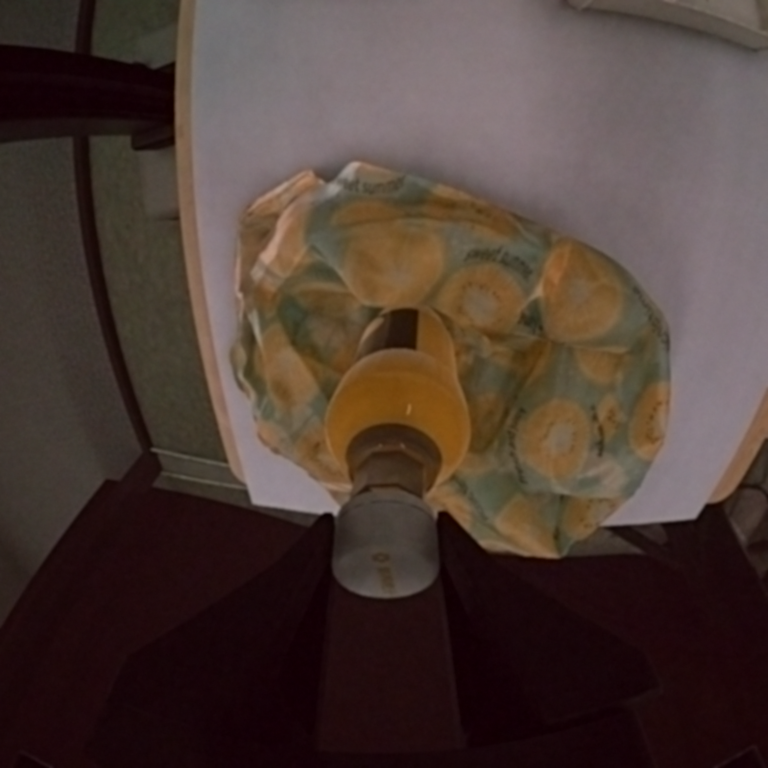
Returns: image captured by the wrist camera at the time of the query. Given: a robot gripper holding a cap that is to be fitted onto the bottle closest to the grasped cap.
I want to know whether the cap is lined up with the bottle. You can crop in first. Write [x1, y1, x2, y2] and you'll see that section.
[320, 450, 480, 610]
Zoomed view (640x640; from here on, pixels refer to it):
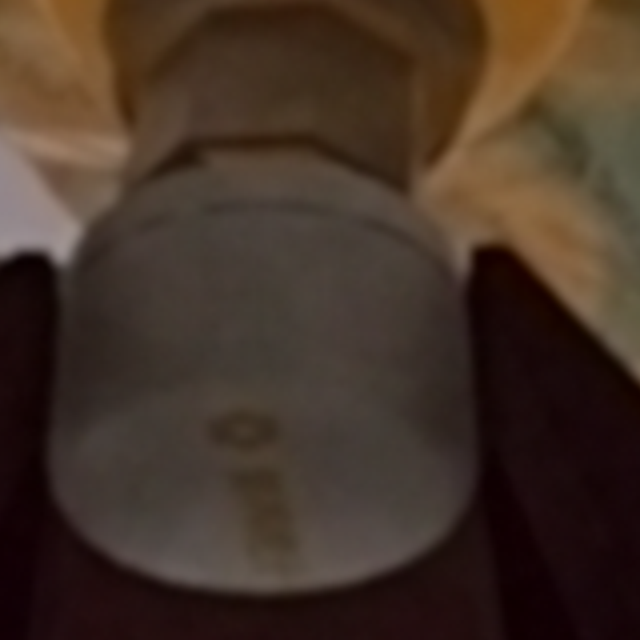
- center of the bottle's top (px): (270, 238)
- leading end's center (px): (264, 293)
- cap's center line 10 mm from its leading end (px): (263, 397)
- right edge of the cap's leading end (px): (462, 300)
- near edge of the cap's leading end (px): (281, 159)
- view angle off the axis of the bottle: 49.1 degrees
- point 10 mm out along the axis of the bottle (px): (258, 333)
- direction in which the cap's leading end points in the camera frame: [0.01, -0.52, 0.86]
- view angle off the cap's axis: 51.9 degrees
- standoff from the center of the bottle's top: 7.3 mm
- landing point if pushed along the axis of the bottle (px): (272, 225)

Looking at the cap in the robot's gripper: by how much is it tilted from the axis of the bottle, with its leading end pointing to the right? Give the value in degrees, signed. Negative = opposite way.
-5.3

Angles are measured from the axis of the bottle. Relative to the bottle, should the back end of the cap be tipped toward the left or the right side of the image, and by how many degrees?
Toward the left side, 5.3 degrees

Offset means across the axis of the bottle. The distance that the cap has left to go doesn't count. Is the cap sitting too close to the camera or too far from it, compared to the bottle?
Too close

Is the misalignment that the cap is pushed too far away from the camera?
No
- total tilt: 5.4 degrees
